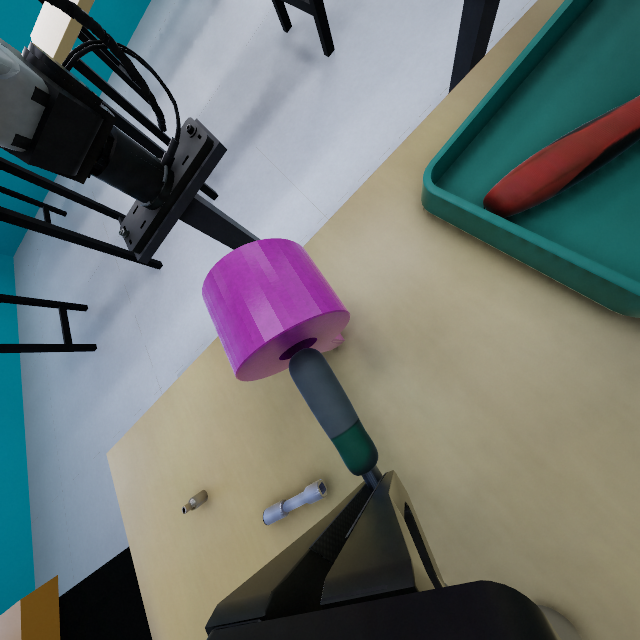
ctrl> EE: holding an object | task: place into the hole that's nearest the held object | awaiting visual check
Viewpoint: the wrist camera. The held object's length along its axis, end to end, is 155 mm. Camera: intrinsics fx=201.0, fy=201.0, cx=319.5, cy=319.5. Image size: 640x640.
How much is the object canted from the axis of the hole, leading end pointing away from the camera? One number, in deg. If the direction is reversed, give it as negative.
-0.8
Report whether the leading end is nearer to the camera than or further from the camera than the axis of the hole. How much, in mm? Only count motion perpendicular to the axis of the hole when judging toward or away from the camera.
Can't tell exactly from this view: probably between 2 mm nearer and 9 mm further. A closer look or another angle would help.
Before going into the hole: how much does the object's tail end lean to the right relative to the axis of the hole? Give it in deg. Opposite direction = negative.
0.8
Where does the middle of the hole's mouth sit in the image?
(298, 349)
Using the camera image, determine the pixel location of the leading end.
(299, 351)
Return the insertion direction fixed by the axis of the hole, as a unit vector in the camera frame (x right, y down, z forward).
[-0.51, -0.80, 0.32]
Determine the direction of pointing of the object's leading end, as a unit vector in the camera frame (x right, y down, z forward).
[-0.52, -0.80, 0.30]
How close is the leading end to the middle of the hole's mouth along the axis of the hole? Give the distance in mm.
1 mm
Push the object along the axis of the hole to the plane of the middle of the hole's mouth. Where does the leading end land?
(298, 350)
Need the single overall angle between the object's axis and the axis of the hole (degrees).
1.2 degrees
